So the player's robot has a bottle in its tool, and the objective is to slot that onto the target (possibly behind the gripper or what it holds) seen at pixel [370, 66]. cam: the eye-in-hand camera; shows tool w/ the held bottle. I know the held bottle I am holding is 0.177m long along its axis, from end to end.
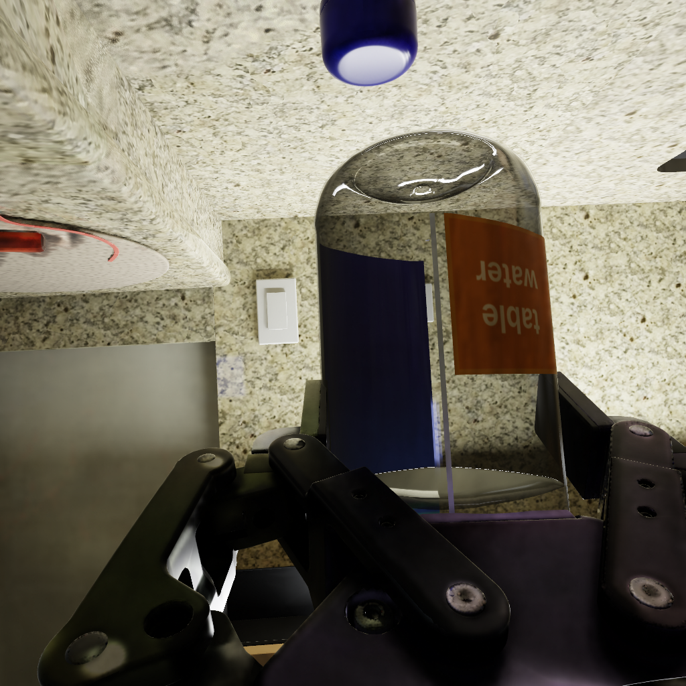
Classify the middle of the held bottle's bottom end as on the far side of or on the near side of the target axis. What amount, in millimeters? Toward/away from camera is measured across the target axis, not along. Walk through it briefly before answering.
Leading end at (421, 170), target at (370, 66)
Gap along the axis ≈ 33.9 mm
Pushed straight on, it lands at (414, 68)
Its miss has a component of 7.0 px to the far side
Scale that way ≈ 1.8 px/mm
Offset = 7.0 / 1.8 = 3.9 mm
Final answer: 3.9 mm to the far side
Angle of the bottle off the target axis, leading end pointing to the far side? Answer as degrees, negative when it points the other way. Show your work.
If it were straight, the bottle would be seen about 69° from end-on
It's seen about 66° from end-on
Its tail end leans 69 - 66 = 3° to the near side, so its leading end points to the far side
Final answer: 3
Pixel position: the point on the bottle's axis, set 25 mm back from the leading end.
(425, 246)
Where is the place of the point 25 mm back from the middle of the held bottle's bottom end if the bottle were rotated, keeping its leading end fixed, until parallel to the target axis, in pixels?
(425, 248)
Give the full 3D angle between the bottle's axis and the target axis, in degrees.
4
